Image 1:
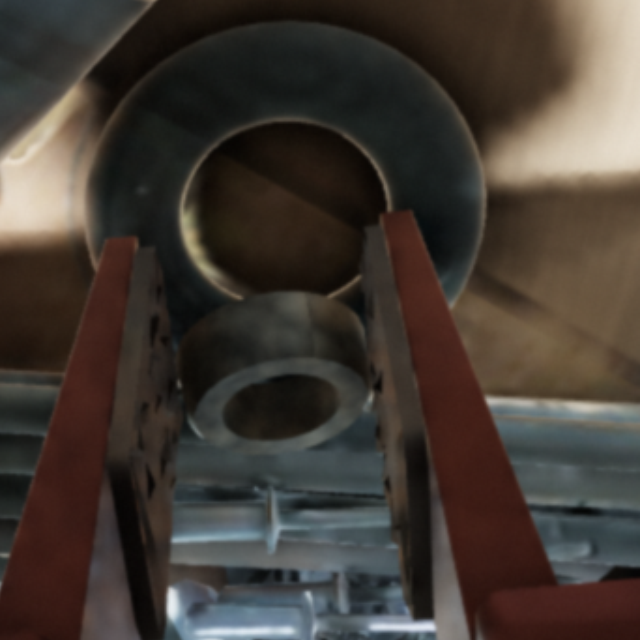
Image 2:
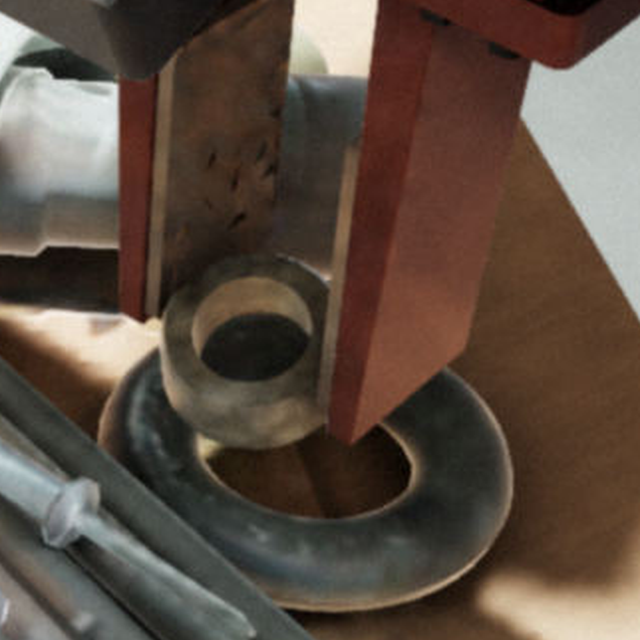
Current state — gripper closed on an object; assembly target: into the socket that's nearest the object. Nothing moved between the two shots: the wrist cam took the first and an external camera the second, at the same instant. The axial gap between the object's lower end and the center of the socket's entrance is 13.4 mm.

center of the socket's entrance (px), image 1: (287, 232)
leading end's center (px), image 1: (270, 350)
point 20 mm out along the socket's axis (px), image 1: (295, 306)
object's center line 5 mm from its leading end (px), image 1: (277, 385)
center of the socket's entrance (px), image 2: (311, 426)
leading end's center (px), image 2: (257, 362)
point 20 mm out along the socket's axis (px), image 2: (334, 299)
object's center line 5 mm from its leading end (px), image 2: (254, 342)
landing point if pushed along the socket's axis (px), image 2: (243, 447)
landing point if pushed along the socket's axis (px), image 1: (266, 298)

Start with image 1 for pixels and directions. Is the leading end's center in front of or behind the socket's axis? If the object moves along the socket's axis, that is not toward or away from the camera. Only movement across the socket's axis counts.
behind

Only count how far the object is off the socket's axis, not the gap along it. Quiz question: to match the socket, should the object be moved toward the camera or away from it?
Toward it

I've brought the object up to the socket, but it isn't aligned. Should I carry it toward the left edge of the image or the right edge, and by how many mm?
The right edge, 3.4 mm

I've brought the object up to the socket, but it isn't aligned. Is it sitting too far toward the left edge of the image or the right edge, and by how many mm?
The left edge, 3.4 mm

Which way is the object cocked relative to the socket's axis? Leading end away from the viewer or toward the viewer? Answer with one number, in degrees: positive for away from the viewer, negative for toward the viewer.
-26

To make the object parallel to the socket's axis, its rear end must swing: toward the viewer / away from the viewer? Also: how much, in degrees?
toward, 26 degrees

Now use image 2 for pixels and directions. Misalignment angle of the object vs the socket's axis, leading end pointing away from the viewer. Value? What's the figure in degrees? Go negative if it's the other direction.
25

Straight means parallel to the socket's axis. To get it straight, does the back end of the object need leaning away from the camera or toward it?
Away from the camera
